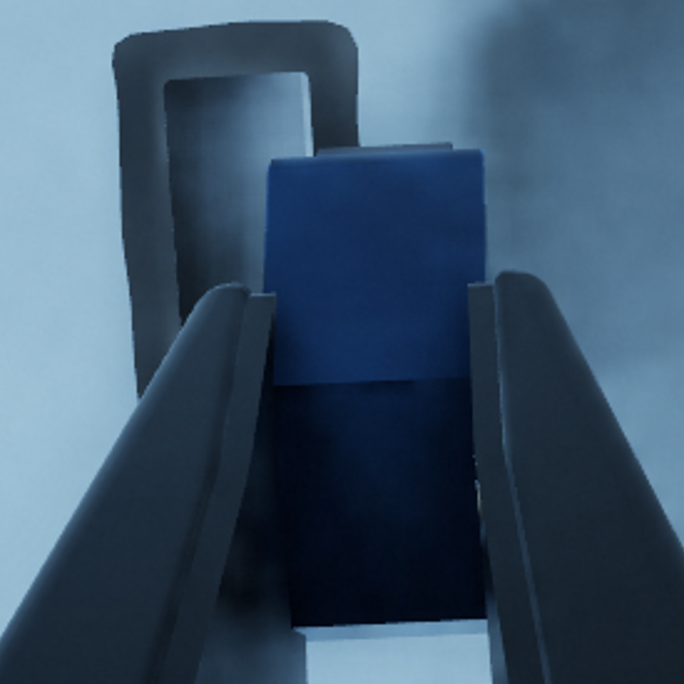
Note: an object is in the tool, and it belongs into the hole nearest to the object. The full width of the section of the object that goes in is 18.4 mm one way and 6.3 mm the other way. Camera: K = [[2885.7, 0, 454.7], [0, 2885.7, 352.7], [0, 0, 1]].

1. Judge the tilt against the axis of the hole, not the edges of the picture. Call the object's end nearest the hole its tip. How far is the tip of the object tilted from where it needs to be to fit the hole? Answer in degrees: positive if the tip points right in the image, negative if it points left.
+5°
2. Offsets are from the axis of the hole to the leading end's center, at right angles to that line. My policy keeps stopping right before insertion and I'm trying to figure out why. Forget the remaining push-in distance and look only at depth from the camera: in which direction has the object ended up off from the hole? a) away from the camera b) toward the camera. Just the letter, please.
a
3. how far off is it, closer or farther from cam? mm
farther, 1.7 mm
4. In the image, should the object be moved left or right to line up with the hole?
Left
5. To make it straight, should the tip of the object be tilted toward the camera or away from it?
The tip should be tilted 4° toward the camera.
